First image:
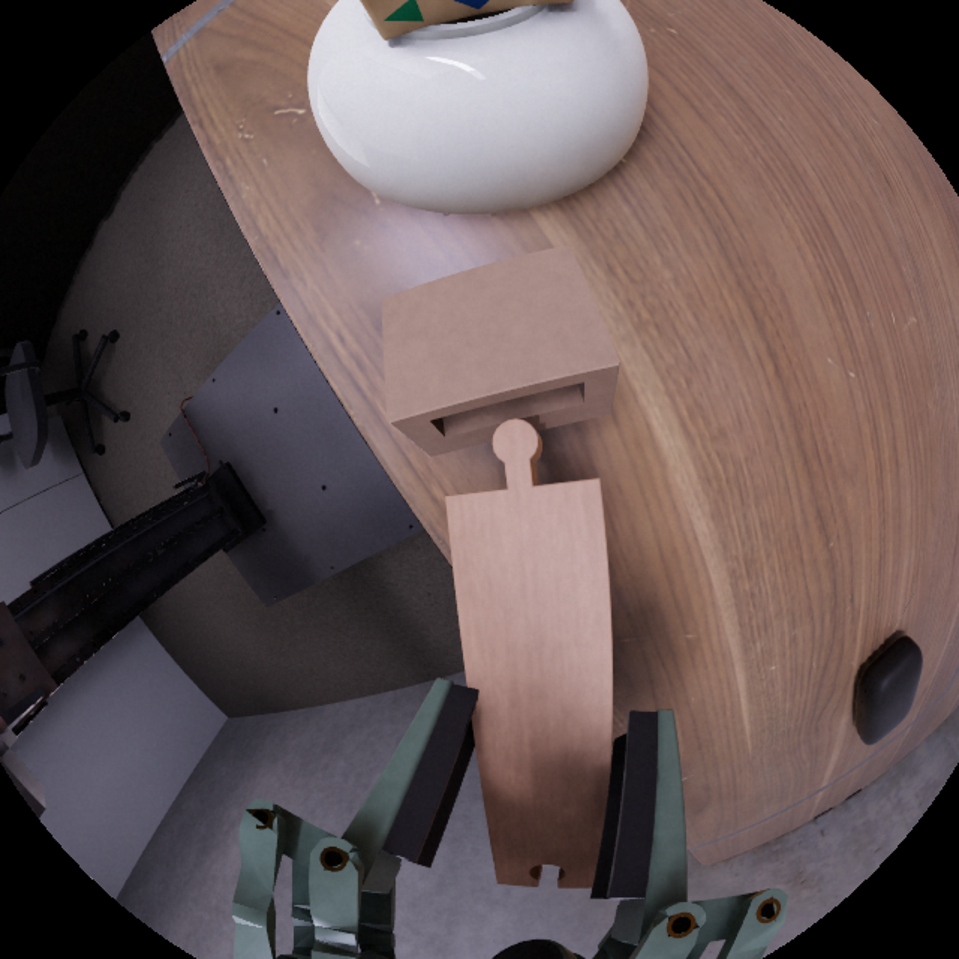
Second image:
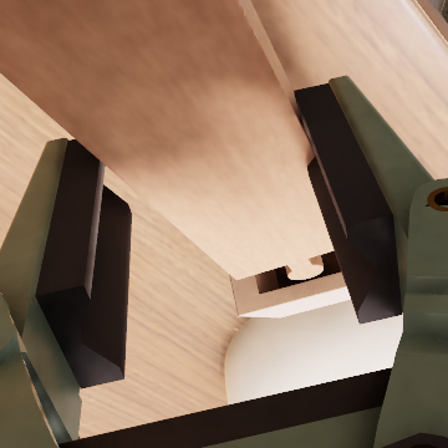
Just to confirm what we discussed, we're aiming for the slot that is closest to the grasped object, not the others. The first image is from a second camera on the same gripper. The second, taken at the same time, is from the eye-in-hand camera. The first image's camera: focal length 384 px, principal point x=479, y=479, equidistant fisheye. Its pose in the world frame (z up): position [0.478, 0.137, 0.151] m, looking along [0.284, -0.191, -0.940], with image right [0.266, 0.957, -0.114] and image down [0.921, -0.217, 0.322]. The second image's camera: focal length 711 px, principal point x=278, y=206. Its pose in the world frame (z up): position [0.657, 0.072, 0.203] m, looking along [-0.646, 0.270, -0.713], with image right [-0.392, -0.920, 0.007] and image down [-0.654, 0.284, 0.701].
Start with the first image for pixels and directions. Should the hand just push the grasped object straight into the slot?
Not yet. Tilt the grasped object's rear end 5° right and 12° toward the camera, pivoting on its leading end. Roll it 3° clockwise, as seen from its rear end. Shift the grasped object 0.9 mm left and 1.3 mm away from the camera. Then guide it straight in.
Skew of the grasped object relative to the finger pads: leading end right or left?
Left
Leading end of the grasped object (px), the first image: x=515, y=422
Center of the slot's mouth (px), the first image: x=509, y=411
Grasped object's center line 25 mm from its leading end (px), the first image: x=526, y=519
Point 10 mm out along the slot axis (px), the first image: x=517, y=445
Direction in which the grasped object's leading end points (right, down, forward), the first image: [-0.10, -0.99, 0.07]
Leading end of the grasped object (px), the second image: x=306, y=262
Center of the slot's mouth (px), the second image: x=312, y=259
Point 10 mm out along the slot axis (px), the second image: x=303, y=256
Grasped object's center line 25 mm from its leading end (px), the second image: x=286, y=236
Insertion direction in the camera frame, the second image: [0.32, 0.16, 0.93]
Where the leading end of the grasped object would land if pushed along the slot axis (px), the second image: x=310, y=263
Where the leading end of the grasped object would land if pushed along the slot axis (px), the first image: x=512, y=408
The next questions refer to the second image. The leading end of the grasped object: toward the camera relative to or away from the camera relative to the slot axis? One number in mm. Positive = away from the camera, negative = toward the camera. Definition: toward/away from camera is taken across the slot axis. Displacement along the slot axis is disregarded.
0.2
